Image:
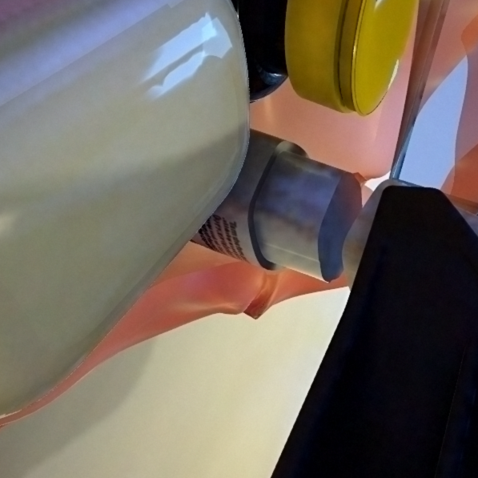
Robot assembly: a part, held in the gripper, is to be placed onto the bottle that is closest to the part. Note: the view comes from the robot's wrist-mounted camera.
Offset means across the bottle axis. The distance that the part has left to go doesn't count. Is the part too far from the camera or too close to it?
Too far from the camera, by 2.0 mm.
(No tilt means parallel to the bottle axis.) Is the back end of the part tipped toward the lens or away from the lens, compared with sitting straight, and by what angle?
Toward the lens, 17°
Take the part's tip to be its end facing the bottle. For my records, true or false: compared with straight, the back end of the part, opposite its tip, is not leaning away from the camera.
True
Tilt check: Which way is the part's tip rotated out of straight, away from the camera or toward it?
The tip is rotated 17° away from the camera.
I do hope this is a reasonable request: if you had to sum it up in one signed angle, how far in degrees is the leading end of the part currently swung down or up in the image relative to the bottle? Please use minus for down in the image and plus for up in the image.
+6°
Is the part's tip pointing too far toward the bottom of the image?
No
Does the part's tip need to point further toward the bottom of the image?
Yes
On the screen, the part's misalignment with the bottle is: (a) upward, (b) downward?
(b) downward
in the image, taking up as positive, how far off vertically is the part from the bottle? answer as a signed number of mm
-0.6 mm
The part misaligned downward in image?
Yes
